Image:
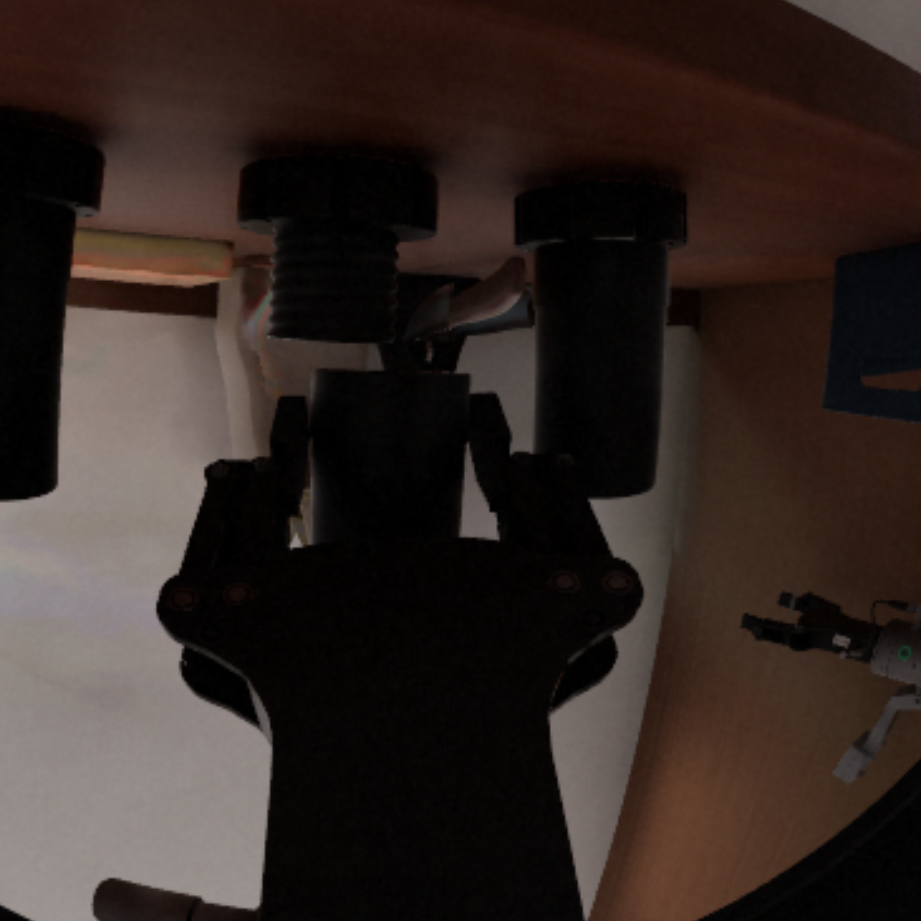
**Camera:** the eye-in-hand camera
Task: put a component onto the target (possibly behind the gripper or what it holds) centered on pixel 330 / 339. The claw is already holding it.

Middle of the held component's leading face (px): [391, 371]
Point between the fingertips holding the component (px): [388, 423]
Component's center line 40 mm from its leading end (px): [386, 513]
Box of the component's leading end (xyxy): [312, 368, 470, 373]
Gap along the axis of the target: 8 mm
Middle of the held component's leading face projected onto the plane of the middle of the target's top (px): [392, 342]
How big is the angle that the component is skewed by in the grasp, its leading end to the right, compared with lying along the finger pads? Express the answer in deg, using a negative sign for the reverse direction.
2
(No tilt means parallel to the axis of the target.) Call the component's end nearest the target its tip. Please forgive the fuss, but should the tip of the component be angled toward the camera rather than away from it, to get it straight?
Yes
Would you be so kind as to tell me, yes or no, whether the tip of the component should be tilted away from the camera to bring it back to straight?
No
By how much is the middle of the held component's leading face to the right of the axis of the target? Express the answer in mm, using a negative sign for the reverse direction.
17
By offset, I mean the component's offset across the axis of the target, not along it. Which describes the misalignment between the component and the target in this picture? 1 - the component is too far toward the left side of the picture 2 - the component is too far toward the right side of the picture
2
